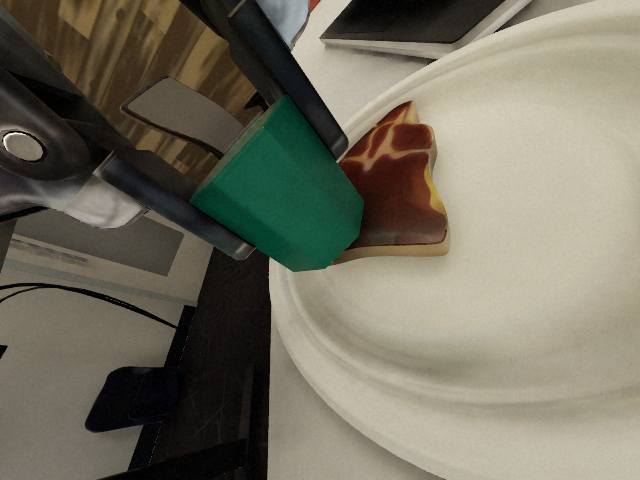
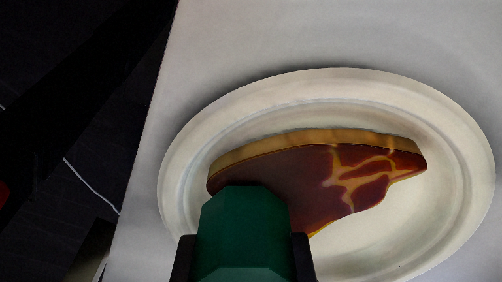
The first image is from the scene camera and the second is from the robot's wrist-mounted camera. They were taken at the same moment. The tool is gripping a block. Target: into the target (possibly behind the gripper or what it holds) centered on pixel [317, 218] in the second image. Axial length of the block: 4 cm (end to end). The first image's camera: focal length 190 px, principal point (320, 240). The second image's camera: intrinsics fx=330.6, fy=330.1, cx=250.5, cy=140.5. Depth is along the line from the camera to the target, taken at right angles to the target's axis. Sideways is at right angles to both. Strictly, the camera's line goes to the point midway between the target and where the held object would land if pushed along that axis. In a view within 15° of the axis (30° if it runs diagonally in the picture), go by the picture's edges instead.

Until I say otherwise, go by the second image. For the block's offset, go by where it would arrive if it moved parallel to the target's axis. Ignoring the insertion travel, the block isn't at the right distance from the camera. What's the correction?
Move it farther from the camera.
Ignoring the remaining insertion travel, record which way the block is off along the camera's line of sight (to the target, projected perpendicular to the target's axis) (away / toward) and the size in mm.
Toward, 9.5 mm
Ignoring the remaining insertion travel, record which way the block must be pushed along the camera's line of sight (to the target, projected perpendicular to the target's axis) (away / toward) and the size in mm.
Away, 9.5 mm
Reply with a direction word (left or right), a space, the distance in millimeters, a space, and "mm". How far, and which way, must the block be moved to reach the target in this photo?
right 33.2 mm
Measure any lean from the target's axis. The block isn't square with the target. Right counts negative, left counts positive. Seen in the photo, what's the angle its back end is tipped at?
-4°
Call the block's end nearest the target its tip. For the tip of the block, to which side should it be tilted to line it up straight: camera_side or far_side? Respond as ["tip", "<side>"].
["tip", "camera_side"]
